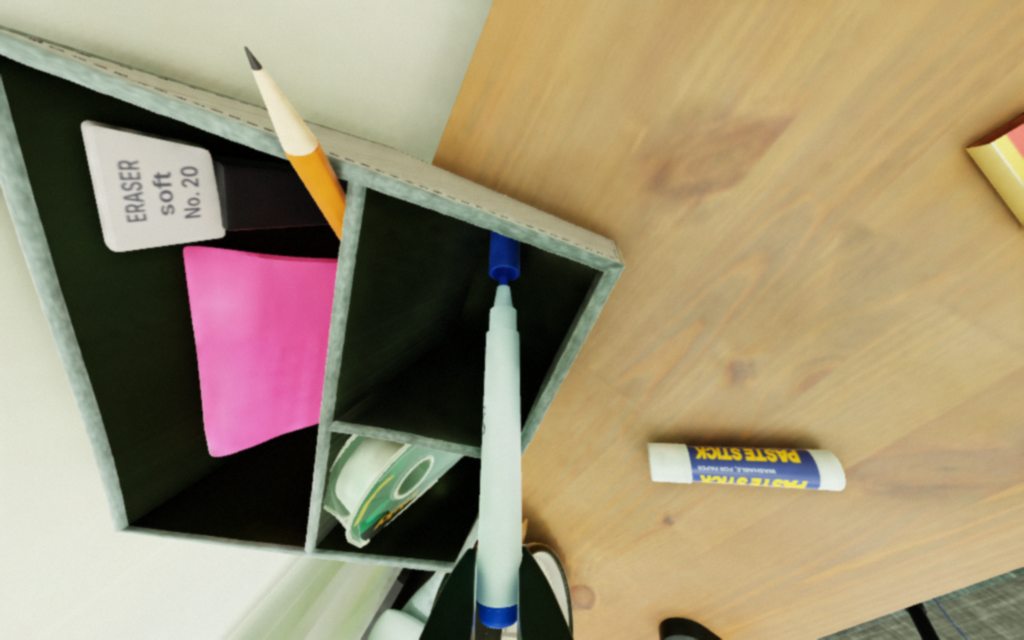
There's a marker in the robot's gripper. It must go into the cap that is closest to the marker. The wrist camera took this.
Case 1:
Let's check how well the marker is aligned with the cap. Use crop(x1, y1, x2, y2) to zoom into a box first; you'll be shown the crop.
crop(450, 250, 550, 350)
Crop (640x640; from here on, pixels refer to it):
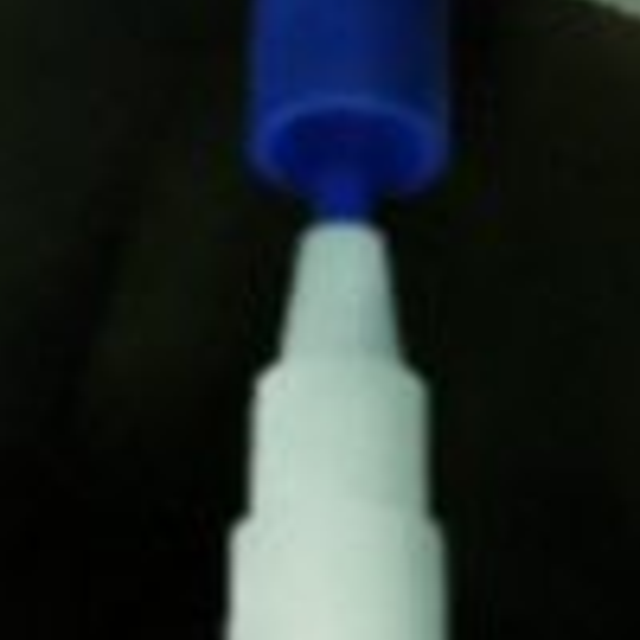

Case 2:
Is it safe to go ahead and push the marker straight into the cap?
Yes. It's lined up and straight, so slide it straight in.
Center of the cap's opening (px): [347, 153]
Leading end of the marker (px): [343, 173]
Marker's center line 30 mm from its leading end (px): [337, 550]
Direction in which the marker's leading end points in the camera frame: [0.00, -0.91, 0.40]
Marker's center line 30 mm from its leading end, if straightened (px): [333, 553]
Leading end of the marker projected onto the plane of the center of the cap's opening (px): [344, 151]
